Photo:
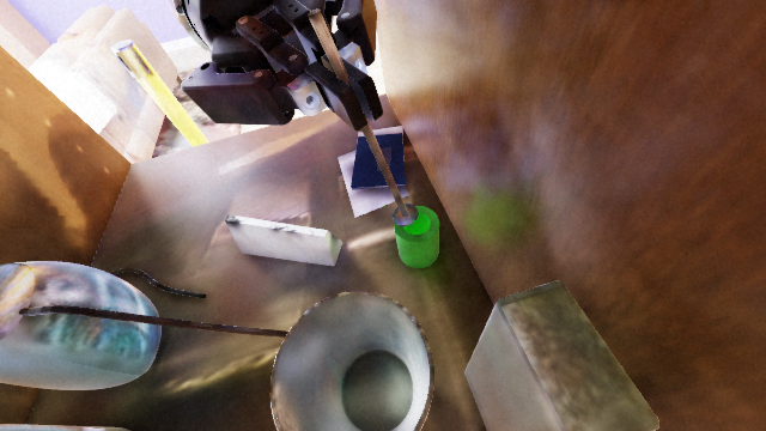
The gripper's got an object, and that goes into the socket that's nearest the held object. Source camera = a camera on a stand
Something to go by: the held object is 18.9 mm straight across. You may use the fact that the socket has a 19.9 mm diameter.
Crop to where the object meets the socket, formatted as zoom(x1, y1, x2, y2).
zoom(340, 150, 470, 280)
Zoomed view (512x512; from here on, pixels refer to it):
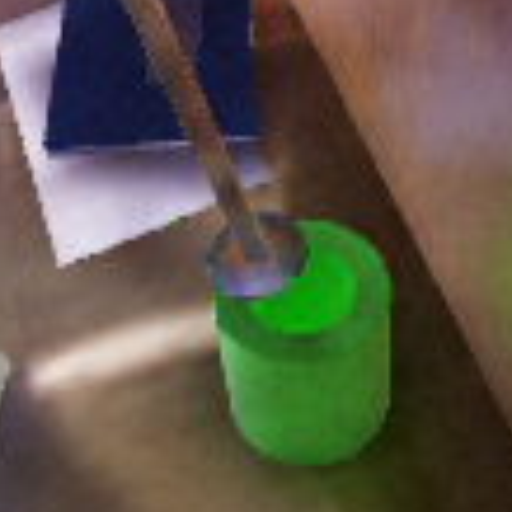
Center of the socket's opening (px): (299, 288)
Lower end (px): (259, 258)
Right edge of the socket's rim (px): (354, 282)
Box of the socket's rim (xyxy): [246, 245, 354, 333]
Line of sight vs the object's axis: 38°
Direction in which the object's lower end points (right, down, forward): [0.31, 0.57, 0.76]
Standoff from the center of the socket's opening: 4.4 mm
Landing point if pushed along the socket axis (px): (260, 272)
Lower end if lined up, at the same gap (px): (298, 274)
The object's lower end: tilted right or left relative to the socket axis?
Right
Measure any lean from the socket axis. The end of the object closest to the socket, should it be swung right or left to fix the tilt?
It should be swung left.
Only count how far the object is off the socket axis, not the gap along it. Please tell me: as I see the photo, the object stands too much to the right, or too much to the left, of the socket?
Too much to the left
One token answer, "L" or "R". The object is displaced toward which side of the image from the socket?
L
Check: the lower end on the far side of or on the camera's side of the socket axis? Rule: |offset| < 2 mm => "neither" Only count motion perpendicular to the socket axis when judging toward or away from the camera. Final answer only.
Far side
